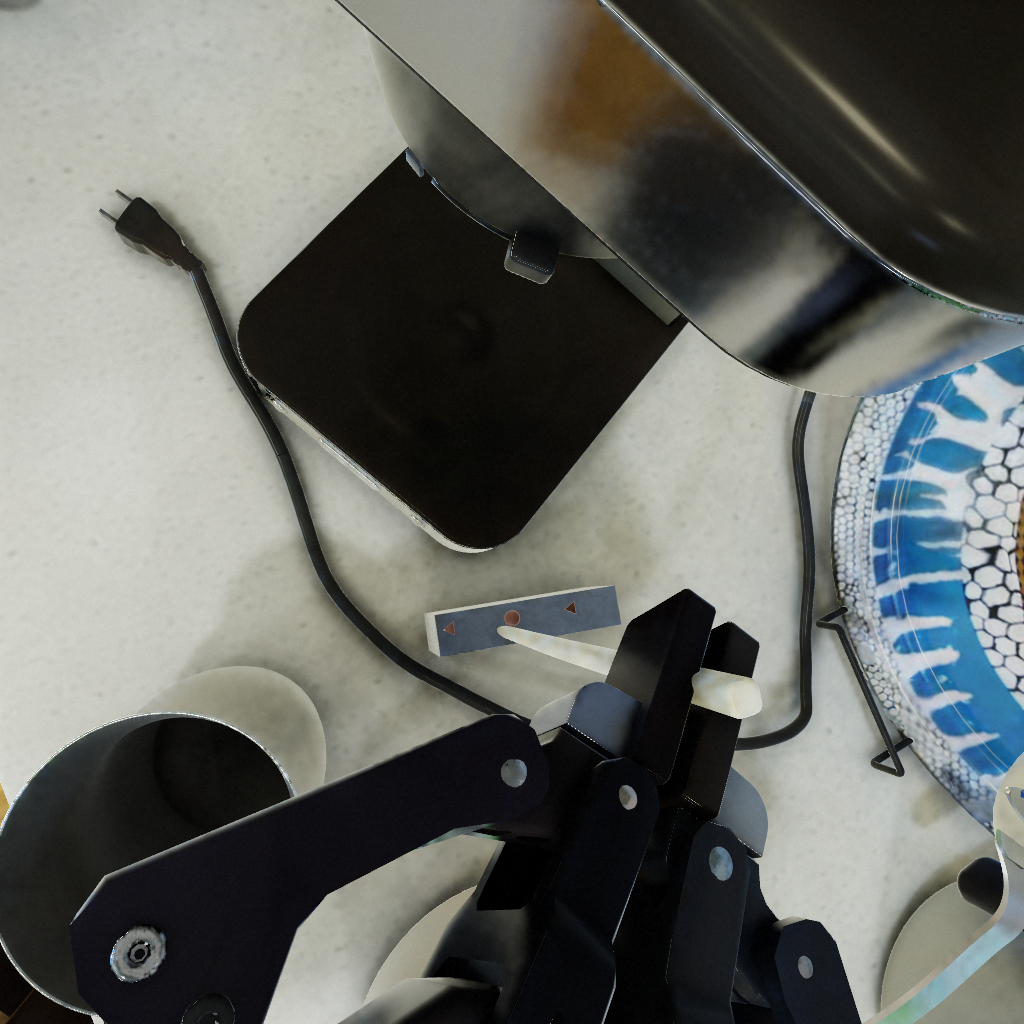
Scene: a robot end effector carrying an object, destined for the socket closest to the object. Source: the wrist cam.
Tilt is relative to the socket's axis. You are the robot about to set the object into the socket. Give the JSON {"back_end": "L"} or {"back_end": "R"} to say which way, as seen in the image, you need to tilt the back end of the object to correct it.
{"back_end": "R"}

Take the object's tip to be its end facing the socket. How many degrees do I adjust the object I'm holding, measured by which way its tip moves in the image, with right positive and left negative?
-1.7°

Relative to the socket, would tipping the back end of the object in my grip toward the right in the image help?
Yes

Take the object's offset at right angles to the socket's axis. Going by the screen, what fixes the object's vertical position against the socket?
Bring it higher

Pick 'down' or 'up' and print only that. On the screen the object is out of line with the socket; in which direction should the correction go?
up

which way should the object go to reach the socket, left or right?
right

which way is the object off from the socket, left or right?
left

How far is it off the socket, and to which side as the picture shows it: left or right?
9 mm to the left
